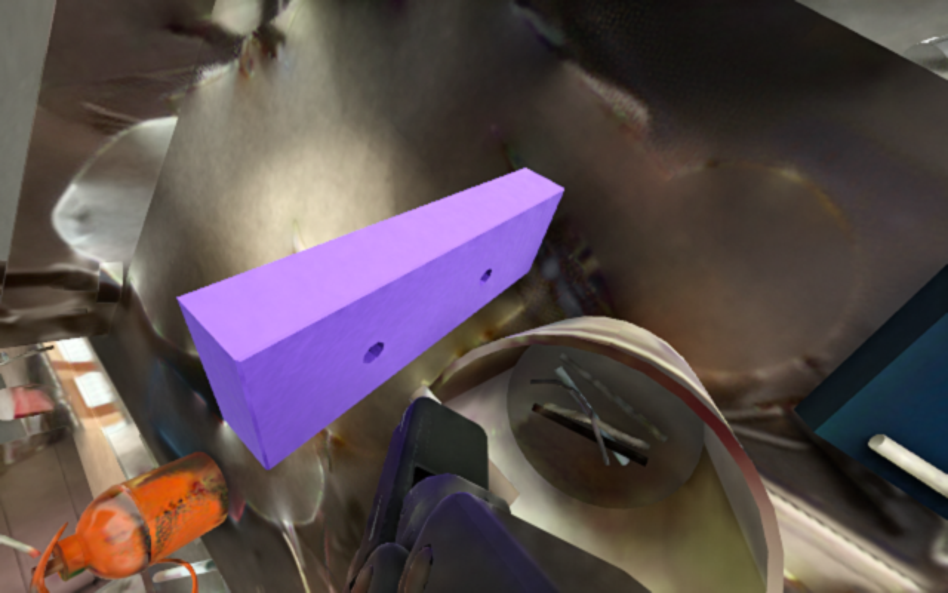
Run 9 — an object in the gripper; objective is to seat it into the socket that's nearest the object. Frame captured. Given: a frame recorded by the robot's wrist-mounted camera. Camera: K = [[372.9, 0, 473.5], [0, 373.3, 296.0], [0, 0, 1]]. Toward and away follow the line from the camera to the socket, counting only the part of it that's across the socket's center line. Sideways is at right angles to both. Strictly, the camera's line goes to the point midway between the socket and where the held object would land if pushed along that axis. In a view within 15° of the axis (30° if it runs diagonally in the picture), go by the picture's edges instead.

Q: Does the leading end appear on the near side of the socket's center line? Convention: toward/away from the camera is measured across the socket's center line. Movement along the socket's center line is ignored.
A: No

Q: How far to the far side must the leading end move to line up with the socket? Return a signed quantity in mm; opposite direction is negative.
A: -1.8

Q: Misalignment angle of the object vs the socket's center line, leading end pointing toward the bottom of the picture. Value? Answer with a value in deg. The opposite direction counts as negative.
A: -7.1

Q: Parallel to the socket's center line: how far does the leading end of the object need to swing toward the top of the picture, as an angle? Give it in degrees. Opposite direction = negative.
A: -7.1

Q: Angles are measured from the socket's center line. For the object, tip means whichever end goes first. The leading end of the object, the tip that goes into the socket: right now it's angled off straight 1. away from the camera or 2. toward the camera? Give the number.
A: 2

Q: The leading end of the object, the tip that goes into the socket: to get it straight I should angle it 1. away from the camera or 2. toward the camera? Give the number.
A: 1

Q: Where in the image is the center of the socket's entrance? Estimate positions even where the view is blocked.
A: (373, 352)

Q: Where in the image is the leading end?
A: (417, 392)

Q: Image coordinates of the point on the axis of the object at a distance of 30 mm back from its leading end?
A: (494, 480)

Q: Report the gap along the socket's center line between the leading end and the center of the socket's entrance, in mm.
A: 16.9 mm

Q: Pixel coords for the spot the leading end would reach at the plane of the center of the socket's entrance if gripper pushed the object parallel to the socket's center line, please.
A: (375, 355)

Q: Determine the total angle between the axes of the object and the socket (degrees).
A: 8.5 degrees
